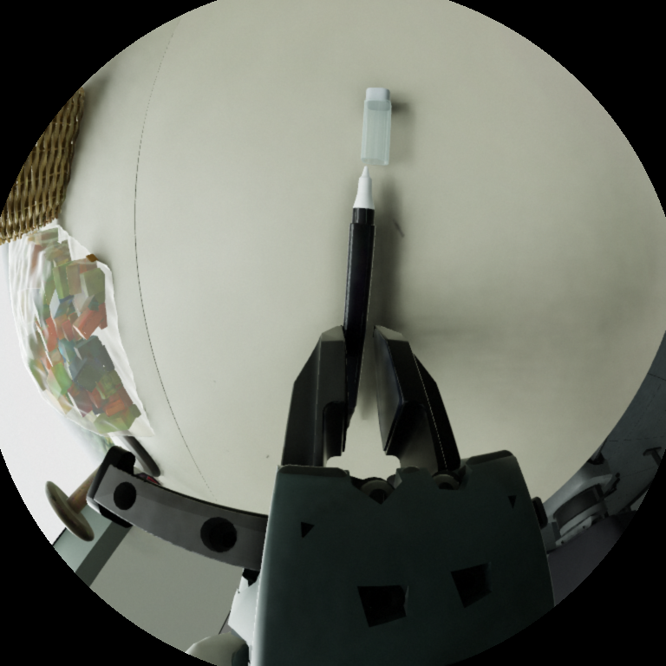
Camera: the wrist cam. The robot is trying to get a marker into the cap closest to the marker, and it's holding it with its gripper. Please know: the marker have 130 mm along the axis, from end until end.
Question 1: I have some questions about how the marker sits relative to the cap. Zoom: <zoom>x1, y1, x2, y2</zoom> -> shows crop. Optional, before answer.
<zoom>310, 140, 410, 240</zoom>
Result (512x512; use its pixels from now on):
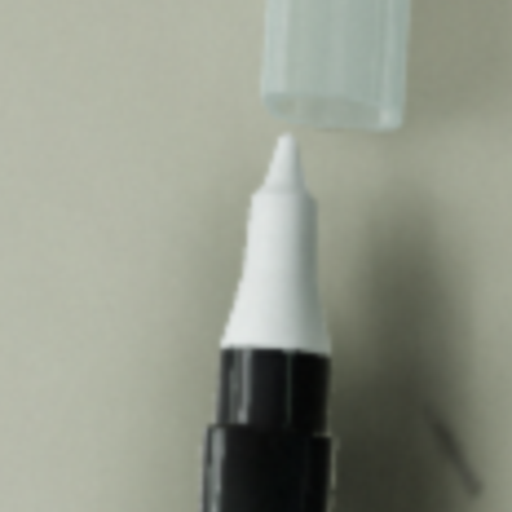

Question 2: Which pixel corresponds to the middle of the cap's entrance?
x=333, y=111

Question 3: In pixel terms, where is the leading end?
x=288, y=133

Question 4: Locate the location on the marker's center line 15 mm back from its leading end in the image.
x=278, y=322

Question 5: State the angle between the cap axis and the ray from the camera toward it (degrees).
75

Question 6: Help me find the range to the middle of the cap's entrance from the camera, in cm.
10.1 cm

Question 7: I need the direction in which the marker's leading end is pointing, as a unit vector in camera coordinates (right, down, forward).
[0.05, -0.91, -0.42]

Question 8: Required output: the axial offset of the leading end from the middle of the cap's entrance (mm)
2.7

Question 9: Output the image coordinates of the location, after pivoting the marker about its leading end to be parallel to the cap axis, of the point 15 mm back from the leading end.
x=274, y=322

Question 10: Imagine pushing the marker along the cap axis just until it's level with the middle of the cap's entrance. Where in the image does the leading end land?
x=290, y=100

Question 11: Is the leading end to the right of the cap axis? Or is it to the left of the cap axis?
left

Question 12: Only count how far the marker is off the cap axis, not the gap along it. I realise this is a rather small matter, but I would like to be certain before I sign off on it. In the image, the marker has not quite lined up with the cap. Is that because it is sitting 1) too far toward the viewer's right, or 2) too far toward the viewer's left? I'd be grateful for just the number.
2

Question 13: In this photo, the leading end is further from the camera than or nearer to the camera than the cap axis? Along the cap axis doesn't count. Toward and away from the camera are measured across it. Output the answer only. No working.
nearer

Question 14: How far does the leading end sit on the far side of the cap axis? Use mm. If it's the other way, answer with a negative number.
-2.2

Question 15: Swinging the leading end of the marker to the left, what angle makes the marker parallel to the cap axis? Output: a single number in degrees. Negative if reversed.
-1

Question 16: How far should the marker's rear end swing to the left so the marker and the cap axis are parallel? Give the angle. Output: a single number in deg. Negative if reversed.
1

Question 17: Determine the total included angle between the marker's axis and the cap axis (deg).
2
